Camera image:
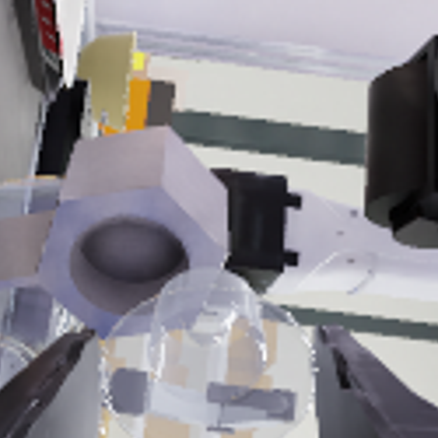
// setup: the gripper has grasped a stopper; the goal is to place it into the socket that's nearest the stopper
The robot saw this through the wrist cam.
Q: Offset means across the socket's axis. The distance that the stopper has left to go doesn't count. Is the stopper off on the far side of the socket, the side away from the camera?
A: No
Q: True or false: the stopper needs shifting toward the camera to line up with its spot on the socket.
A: False
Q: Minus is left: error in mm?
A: 17 mm
